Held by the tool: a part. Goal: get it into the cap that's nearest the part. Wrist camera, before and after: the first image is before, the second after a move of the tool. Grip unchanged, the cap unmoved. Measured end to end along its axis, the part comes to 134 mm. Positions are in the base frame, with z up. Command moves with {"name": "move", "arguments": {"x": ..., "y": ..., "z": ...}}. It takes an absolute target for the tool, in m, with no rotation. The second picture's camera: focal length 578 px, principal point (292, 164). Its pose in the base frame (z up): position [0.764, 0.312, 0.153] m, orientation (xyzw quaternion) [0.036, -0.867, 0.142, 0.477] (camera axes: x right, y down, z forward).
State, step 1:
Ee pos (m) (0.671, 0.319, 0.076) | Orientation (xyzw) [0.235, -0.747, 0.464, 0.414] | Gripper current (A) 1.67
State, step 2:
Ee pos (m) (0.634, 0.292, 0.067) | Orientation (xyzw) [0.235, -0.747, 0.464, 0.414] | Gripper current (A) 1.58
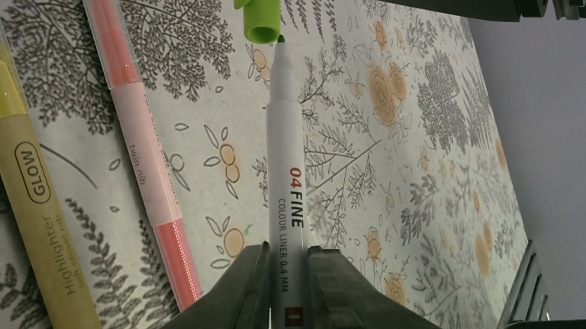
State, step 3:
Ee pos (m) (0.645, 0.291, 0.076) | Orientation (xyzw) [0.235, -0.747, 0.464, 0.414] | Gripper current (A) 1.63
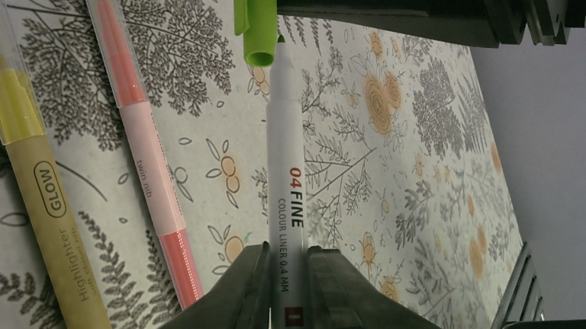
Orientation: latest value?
[0.235, -0.747, 0.464, 0.414]
